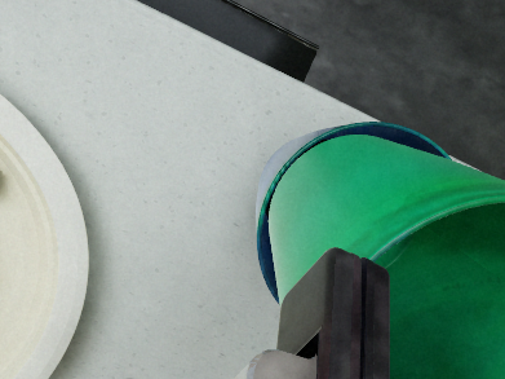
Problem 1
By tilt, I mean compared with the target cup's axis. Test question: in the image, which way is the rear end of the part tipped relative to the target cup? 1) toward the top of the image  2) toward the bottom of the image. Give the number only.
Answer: 2
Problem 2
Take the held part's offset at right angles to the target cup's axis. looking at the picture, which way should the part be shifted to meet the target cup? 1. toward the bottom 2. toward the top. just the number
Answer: 1
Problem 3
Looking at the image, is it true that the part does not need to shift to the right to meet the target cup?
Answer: No
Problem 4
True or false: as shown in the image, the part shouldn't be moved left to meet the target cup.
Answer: True
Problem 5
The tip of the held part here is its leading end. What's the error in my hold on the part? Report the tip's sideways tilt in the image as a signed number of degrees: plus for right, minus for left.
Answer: -4°
